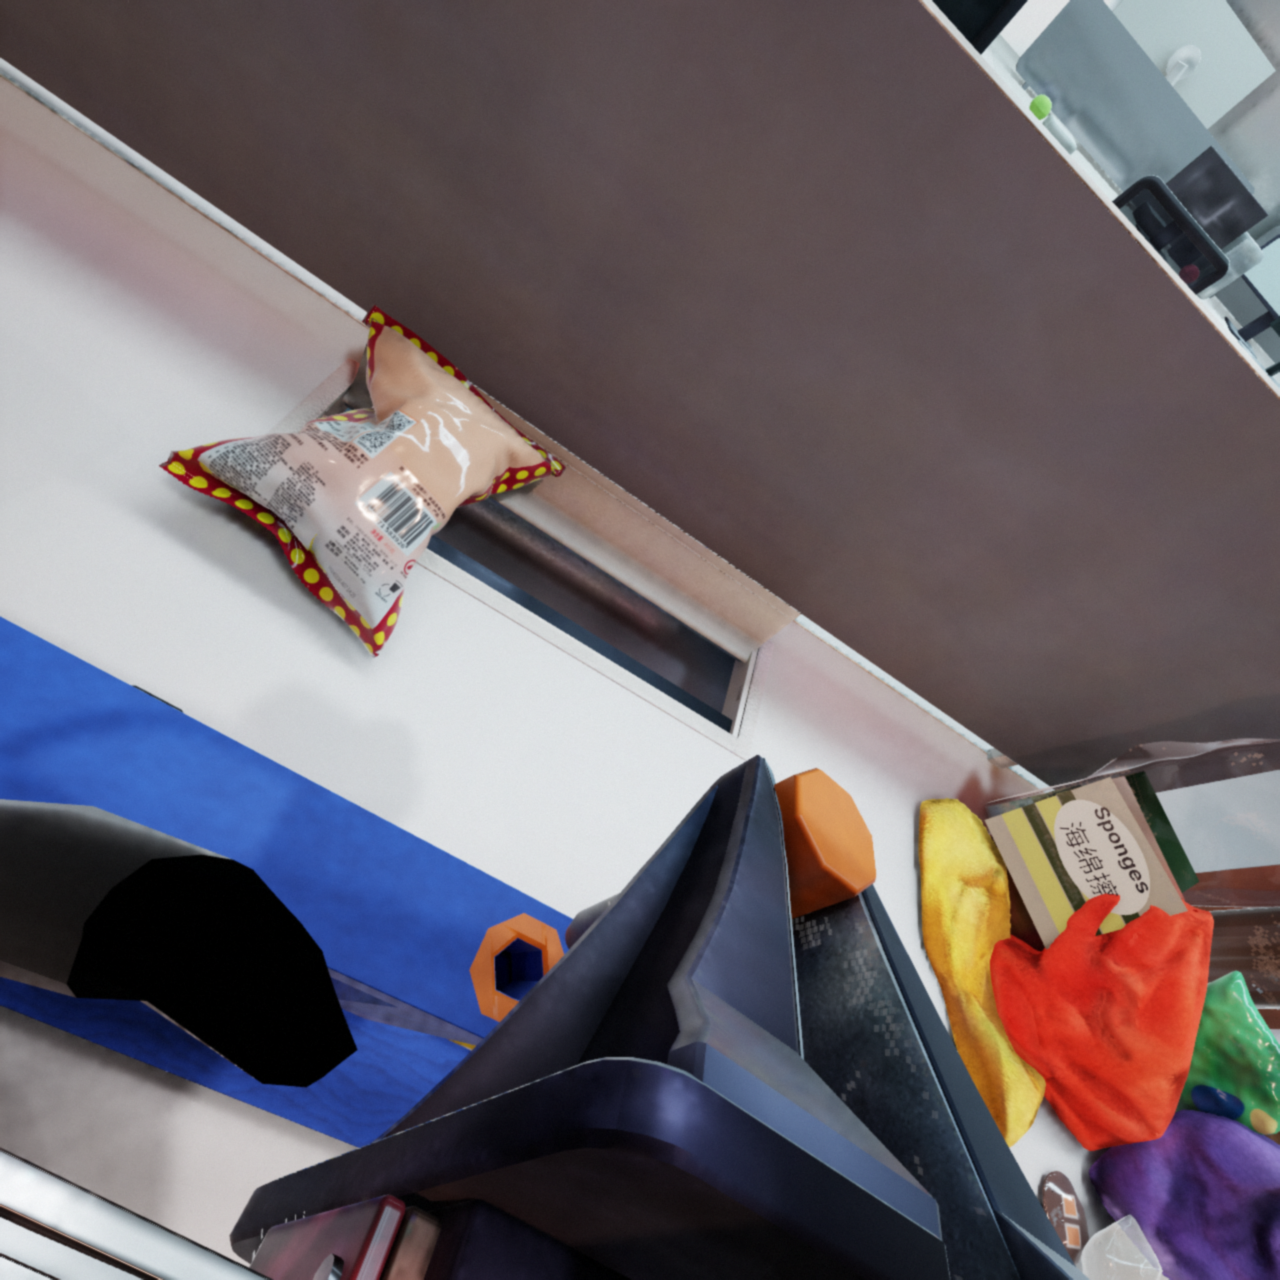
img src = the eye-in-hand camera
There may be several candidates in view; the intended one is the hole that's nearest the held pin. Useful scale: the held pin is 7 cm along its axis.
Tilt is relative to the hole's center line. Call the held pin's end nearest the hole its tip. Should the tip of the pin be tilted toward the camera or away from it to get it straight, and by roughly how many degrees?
Away from the camera, 13°

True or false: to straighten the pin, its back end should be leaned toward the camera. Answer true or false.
true

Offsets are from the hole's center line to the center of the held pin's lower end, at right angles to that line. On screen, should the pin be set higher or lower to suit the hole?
lower

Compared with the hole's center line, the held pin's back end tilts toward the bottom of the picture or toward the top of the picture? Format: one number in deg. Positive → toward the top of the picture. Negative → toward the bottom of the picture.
10

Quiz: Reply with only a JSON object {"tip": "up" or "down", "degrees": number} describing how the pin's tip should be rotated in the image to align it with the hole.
{"tip": "up", "degrees": 10}

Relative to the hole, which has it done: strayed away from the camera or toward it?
away
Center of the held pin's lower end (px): (576, 939)
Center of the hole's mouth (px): (520, 969)
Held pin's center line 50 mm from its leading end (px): (746, 866)
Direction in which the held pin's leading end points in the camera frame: [-0.66, 0.51, 0.55]
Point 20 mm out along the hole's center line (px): (556, 968)
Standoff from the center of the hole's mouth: 13.9 mm
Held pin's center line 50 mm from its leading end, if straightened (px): (709, 923)
